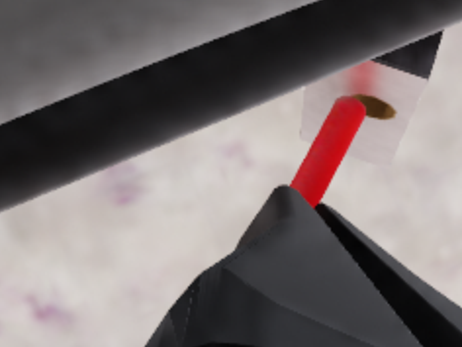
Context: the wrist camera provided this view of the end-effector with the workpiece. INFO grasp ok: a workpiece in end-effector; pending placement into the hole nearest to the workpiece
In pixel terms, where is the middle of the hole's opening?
(371, 107)
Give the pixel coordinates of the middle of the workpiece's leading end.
(355, 99)
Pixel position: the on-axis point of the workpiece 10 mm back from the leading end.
(330, 146)
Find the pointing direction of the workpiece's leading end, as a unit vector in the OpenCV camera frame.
[0.46, -0.84, 0.31]
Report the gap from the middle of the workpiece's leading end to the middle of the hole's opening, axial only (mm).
1.1
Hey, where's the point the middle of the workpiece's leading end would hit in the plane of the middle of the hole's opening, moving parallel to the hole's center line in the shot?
(357, 94)
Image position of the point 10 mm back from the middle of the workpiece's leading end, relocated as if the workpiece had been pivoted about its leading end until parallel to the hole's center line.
(338, 148)
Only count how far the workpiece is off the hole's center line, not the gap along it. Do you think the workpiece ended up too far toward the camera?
Yes
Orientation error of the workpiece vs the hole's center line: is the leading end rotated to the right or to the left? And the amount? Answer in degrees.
8.5° right
